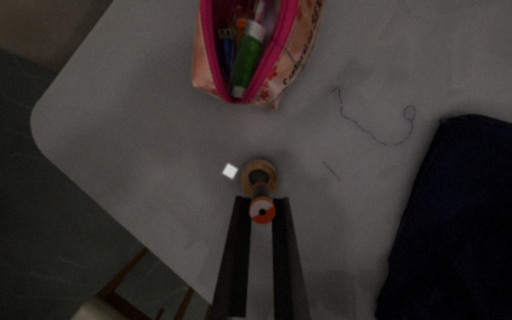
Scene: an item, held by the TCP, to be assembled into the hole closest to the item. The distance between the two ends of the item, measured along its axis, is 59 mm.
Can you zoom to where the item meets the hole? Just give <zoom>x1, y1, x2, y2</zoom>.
<zoom>220, 140, 320, 240</zoom>
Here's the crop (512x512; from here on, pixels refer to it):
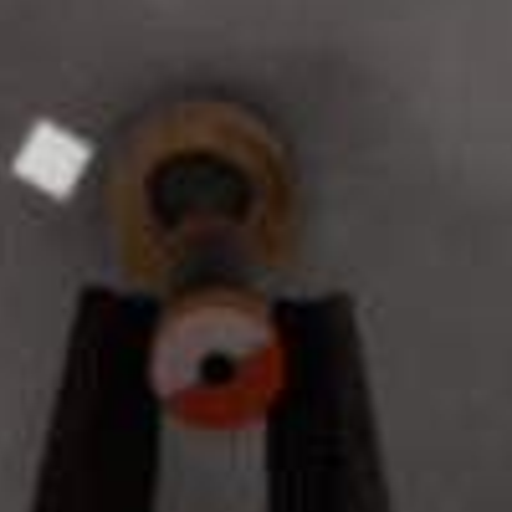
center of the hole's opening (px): (198, 208)
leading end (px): (208, 257)
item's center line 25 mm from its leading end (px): (211, 294)
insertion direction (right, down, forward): [0.04, -0.17, 0.99]
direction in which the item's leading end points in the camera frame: [0.01, -0.07, 1.00]
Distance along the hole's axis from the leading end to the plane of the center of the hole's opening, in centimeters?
Hard to tell from this far: about 1.60 to 3.70 cm. A closer look would help.
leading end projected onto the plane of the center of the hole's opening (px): (209, 217)
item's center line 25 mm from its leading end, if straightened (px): (207, 308)
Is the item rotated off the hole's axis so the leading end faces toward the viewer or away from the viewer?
away
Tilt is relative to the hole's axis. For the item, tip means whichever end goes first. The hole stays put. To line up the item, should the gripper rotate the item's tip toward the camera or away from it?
Rotate the tip 6° toward the camera.
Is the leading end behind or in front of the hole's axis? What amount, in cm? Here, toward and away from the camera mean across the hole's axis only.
behind, 0.20 cm
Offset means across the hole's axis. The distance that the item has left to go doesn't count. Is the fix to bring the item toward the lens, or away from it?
Toward the lens, 2.0 mm.
